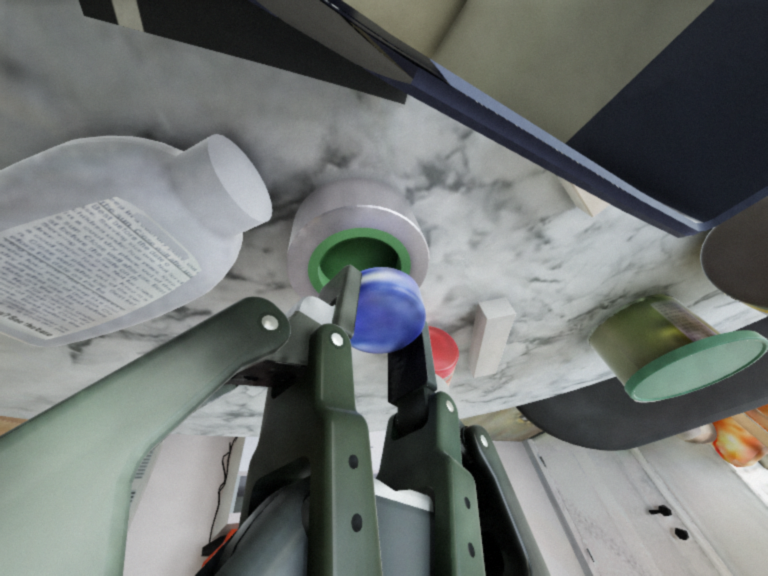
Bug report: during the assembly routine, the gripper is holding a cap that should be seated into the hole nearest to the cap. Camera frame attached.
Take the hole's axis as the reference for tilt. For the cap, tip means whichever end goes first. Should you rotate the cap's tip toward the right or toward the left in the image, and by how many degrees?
Toward the left, 4°
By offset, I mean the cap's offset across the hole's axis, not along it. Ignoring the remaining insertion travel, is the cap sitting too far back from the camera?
Yes.
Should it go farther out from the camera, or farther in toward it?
Farther in toward the camera, 3 mm.
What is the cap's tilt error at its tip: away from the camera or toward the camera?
The tip is off by 9° away from the camera.
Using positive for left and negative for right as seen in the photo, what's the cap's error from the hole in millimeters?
-7 mm
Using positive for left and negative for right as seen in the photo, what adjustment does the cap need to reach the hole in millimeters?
+7 mm
